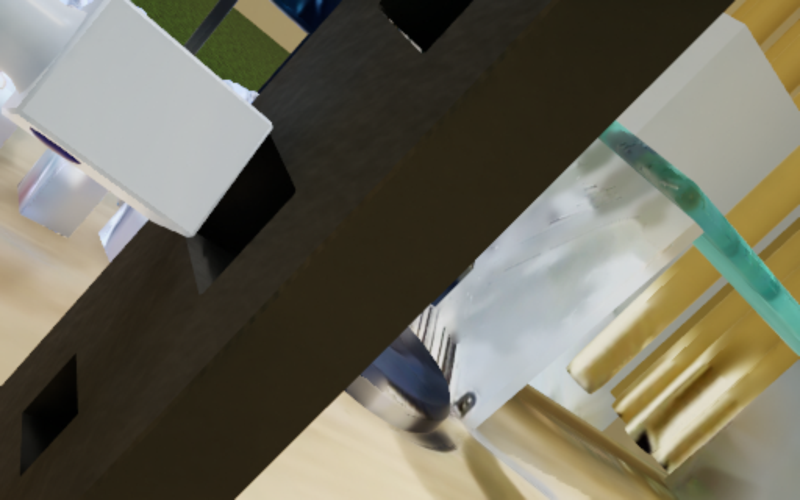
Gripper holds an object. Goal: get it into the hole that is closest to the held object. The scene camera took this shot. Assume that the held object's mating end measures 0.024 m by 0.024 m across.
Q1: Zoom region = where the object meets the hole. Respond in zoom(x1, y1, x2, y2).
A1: zoom(0, 70, 420, 490)
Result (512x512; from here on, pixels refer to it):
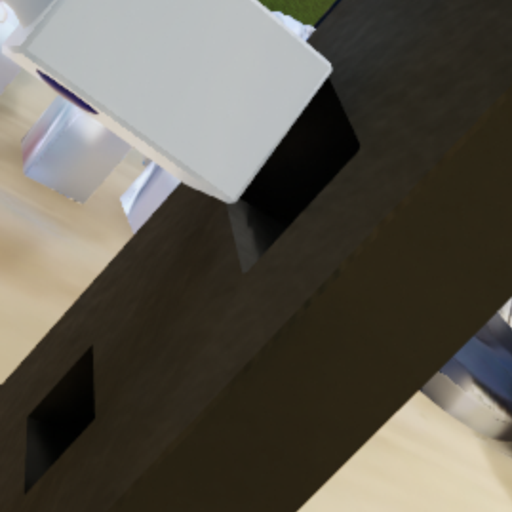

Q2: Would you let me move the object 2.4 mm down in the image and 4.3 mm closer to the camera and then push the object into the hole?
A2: Not yet. Swing the object's tail end 4° down in the image and 6° closer to the camera, pivoting on its leading end. Twist it 24° clockwise, as seen from its tail end. Then make that move, and slide it straight in.

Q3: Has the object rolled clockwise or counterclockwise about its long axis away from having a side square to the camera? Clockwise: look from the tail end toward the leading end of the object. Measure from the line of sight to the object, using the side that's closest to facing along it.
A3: Counterclockwise

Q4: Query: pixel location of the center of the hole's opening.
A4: [286, 168]

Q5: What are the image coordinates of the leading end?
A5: [258, 130]

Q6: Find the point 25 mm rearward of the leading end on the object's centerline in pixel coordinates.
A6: [115, 18]

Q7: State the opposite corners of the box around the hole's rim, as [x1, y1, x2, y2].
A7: [222, 69, 361, 276]

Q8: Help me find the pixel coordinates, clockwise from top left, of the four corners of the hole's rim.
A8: [325, 69], [361, 147], [243, 276], [222, 185]

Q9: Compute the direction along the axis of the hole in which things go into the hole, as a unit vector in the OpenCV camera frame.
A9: [0.66, 0.48, 0.59]

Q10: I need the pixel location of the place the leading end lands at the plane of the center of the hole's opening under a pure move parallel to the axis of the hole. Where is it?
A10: [285, 147]

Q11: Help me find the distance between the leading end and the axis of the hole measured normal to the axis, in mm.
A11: 5.0 mm
